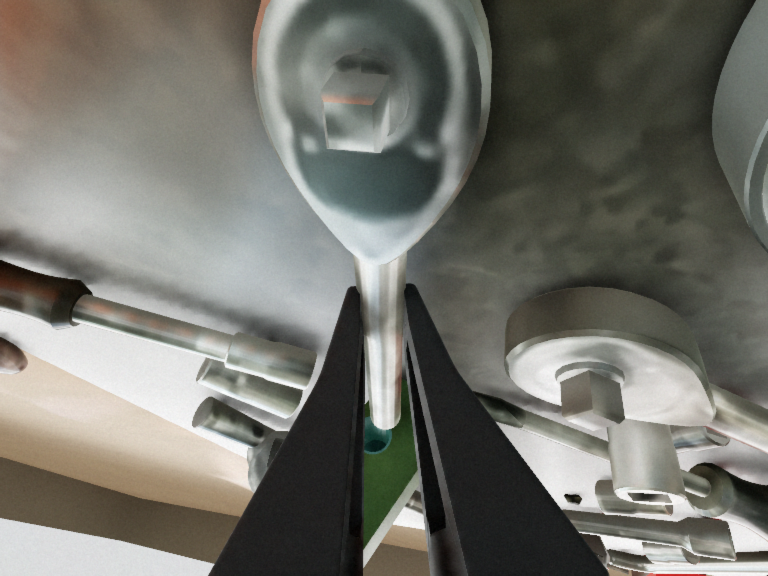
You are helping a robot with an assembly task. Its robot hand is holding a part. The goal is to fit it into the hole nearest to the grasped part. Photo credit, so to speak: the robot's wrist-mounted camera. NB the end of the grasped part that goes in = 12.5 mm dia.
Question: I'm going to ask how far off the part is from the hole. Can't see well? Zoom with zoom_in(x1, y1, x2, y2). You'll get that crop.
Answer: zoom_in(340, 360, 460, 480)
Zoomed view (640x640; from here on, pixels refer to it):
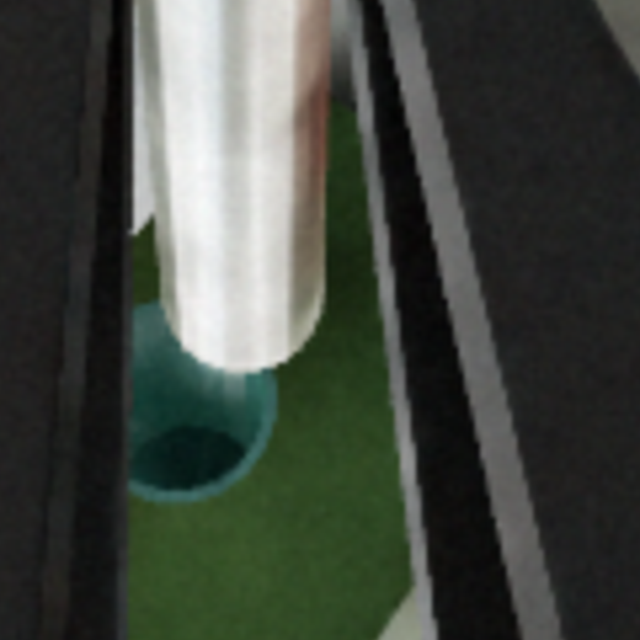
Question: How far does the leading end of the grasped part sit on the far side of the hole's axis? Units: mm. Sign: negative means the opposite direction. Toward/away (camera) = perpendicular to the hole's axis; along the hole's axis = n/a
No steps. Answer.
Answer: 4.4
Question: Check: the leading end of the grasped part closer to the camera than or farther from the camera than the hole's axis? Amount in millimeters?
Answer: 4.4 mm farther
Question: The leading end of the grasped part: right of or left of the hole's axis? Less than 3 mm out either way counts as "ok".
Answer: Right
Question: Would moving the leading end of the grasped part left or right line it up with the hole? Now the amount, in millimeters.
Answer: 5.9 mm left
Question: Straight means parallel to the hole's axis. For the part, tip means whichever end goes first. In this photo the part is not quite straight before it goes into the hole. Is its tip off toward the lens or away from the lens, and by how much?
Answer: Toward the lens, 6°
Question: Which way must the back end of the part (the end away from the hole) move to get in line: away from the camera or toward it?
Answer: Toward it
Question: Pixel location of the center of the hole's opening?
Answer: (176,397)
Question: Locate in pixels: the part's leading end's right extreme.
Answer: (322,294)
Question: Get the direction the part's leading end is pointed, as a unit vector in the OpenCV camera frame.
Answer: [0.02, 0.67, 0.74]
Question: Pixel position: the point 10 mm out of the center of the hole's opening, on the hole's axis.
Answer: (171,359)
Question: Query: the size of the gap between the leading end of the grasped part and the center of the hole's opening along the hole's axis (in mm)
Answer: 8.5
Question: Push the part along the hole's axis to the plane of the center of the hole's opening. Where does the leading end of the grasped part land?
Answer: (244,336)
